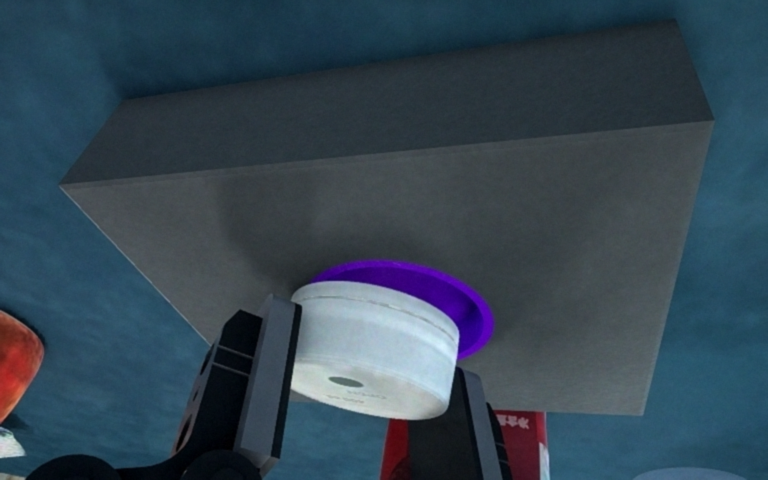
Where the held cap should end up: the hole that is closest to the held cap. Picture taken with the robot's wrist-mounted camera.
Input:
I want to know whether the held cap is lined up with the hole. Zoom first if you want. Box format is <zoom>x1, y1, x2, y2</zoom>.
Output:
<zoom>150, 60, 570, 480</zoom>
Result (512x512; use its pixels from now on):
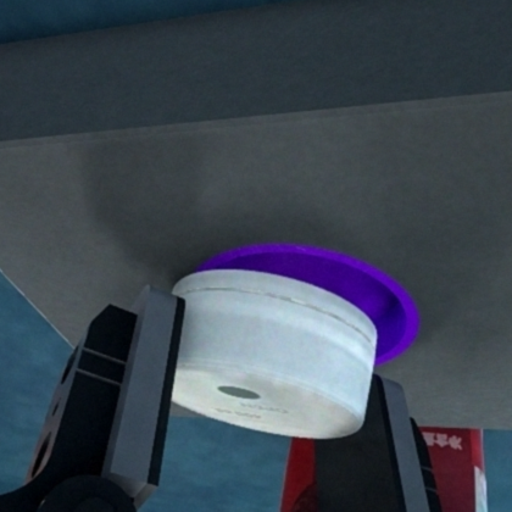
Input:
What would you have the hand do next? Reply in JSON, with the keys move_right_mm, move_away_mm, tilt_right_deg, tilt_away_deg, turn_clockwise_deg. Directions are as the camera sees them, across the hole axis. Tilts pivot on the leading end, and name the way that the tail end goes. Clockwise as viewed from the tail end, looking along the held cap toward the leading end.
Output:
{"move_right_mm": 5.1, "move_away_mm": 4.1, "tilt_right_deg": 3, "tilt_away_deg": -10, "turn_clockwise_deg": 0}
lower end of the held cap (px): (273, 317)
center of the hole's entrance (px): (300, 316)
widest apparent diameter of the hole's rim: 211 px
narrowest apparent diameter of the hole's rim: 111 px
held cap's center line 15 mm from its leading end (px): (256, 392)
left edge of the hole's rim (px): (196, 298)
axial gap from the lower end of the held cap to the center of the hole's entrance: 4 mm
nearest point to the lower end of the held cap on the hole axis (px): (297, 332)
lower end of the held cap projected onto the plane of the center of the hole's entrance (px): (276, 301)
